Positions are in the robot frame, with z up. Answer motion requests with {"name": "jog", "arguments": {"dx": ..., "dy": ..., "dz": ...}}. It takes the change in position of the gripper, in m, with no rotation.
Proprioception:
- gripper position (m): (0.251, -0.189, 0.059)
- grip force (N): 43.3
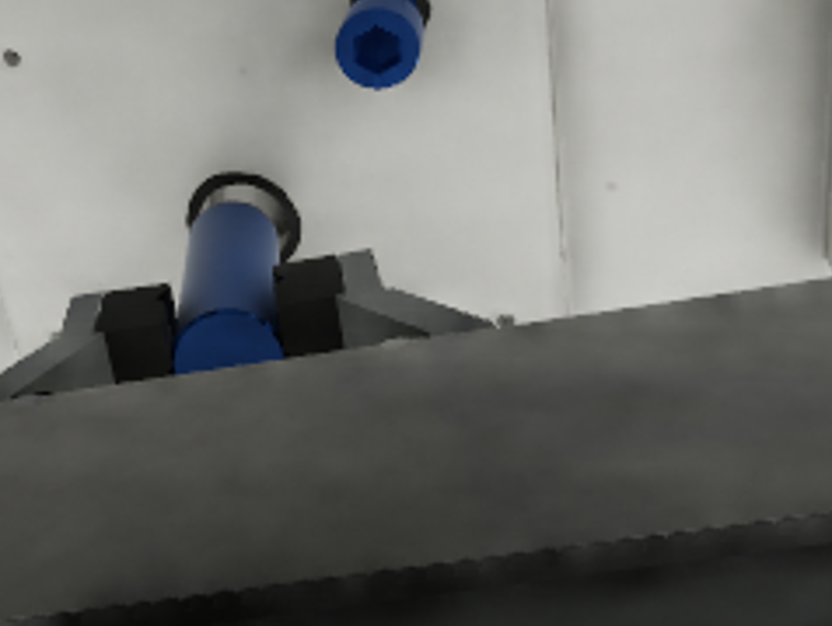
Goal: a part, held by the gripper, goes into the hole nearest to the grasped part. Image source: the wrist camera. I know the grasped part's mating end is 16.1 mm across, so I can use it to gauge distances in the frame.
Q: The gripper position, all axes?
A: (0.251, -0.189, 0.059)
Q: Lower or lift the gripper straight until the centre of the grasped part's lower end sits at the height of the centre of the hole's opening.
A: {"name": "jog", "arguments": {"dx": 0.000, "dy": 0.000, "dz": -0.011}}
